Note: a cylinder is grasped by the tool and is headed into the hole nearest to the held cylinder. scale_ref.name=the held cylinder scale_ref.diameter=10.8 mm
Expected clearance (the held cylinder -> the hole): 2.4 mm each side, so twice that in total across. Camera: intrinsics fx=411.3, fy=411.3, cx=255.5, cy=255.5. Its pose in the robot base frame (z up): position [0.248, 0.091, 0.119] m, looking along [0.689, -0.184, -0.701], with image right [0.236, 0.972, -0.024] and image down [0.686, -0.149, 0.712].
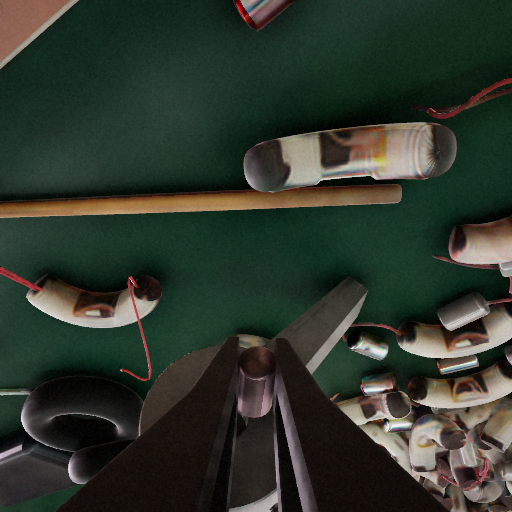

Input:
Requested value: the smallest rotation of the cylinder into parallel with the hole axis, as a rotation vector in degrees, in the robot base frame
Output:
[3, 10, 1]
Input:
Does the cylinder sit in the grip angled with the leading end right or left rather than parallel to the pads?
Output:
left
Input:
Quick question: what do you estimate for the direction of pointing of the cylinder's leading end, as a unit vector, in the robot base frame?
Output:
[0.94, -0.31, 0.17]
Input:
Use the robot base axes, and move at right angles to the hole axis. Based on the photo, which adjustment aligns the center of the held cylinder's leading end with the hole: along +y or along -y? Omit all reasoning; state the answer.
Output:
-y
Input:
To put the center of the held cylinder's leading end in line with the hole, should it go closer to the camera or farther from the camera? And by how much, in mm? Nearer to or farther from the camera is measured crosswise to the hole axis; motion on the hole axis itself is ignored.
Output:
farther, 0.5 mm
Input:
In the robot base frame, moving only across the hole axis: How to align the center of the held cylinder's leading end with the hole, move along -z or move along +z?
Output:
-z
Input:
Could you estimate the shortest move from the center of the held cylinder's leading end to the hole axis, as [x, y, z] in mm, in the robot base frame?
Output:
[-2.6, -8.2, -0.8]
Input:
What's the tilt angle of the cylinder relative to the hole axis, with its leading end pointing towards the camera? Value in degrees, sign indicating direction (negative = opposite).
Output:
+10
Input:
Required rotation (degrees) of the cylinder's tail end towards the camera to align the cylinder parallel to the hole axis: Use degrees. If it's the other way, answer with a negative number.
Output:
+10
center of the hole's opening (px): (224, 416)
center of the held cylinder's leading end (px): (253, 402)
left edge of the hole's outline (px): (199, 414)
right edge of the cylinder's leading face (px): (271, 403)
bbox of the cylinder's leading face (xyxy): [235, 386, 271, 418]
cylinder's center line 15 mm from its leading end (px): (257, 369)
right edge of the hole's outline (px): (248, 418)
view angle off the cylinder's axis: 35 deg
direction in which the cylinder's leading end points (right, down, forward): [-0.08, 0.81, 0.58]
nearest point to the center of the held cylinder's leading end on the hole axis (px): (224, 398)
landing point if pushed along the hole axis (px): (250, 419)
